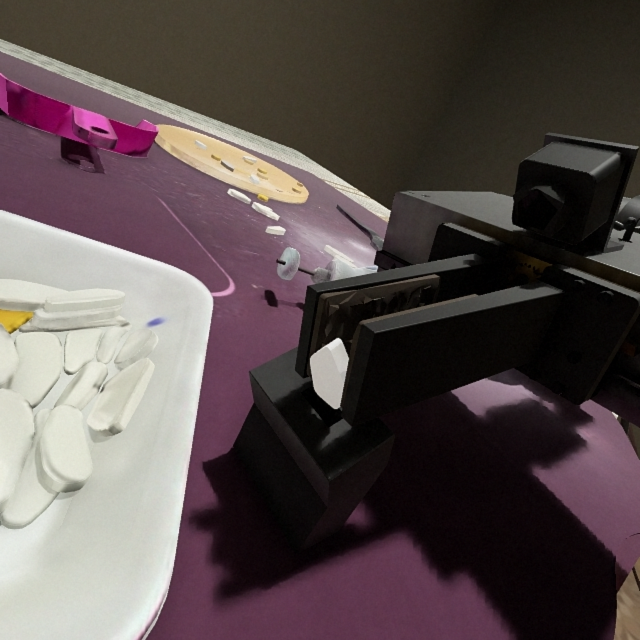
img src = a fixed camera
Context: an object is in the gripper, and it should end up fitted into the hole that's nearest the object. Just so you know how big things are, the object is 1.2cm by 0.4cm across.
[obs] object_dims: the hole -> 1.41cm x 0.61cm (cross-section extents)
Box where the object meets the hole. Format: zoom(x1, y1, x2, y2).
zoom(250, 310, 420, 480)
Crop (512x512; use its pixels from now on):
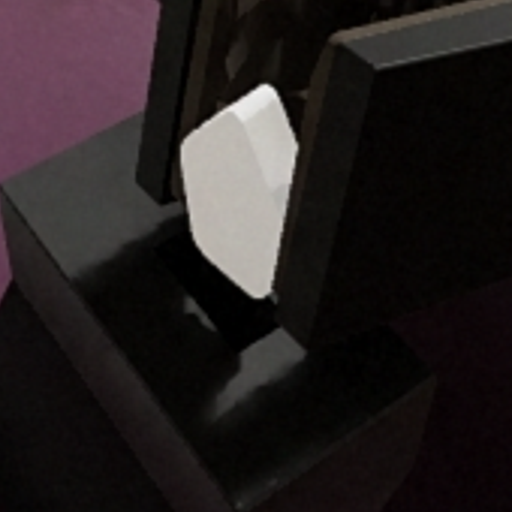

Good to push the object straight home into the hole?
Not yet. Turn the object 10° clockwise, as seen from its back end. Shift the object 2.2 mm to the left and 2.4 mm away from the viewer. Then guide it straight in.

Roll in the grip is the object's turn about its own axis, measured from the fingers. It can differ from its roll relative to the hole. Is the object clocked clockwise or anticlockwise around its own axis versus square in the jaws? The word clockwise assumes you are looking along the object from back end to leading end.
Anticlockwise
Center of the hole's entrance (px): x=219, y=283
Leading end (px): x=244, y=264
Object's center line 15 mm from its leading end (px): x=248, y=152
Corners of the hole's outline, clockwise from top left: x=152, y=248, x=203, y=219, x=290, y=321, x=237, y=354
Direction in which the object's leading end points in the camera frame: [0.00, 0.73, 0.68]
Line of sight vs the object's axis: 36°
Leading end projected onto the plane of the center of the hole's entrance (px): x=241, y=306
